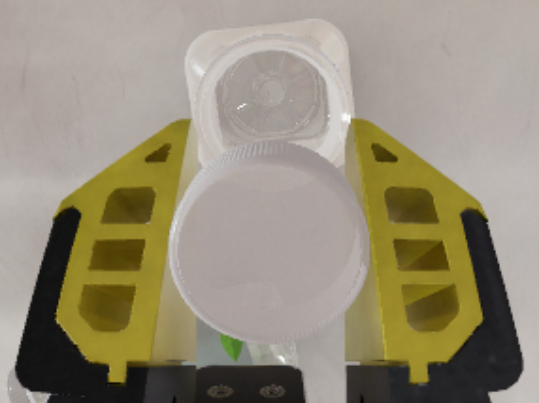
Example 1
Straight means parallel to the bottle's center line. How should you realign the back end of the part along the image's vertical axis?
Tilt it up

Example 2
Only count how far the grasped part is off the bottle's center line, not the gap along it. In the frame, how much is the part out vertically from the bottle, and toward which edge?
24.0 mm, toward the bottom edge

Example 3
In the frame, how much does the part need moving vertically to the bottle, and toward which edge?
24.0 mm, toward the top edge

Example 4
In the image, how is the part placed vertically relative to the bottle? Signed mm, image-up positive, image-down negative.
-24.0 mm

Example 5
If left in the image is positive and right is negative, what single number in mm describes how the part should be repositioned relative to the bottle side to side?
-0.8 mm

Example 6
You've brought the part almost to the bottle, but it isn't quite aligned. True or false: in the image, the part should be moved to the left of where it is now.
False

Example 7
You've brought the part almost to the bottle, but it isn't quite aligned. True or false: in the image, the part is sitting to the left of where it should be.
True
